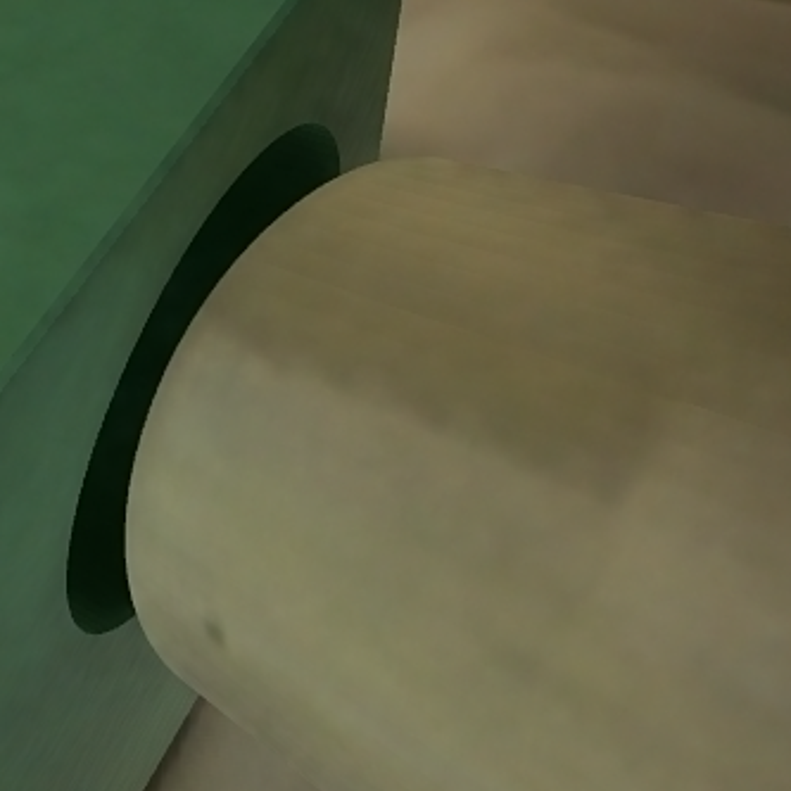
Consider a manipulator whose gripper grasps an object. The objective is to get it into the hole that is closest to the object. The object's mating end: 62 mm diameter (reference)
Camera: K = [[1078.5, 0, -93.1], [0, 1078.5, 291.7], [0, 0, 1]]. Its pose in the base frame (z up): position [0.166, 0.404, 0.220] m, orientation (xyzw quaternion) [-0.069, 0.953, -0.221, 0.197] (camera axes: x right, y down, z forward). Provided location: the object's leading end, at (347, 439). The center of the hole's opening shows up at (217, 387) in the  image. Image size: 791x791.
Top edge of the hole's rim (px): (333, 136)
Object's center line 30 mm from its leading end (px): (640, 580)
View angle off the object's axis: 57.4°
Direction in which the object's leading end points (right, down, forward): [-0.49, -0.28, 0.83]
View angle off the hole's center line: 75.1°
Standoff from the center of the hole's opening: 15 mm
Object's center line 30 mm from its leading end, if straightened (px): (664, 581)
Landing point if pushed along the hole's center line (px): (219, 382)

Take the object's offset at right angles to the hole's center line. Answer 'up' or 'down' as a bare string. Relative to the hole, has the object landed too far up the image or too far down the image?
up

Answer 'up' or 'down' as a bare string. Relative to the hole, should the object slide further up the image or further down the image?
down

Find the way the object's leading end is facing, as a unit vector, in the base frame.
[0.79, -0.47, -0.38]

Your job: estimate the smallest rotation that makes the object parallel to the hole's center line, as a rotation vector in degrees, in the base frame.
[-8, -21, 9]

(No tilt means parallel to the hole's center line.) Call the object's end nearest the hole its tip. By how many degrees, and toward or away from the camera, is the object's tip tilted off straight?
24.3 degrees, away from the camera.

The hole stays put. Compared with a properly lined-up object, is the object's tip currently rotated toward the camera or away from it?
The tip is rotated 24.3° away from the camera.

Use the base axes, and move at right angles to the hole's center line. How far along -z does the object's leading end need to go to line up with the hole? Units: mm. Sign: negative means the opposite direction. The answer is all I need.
0

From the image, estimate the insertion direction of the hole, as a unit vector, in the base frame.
[0.93, -0.37, 0.00]
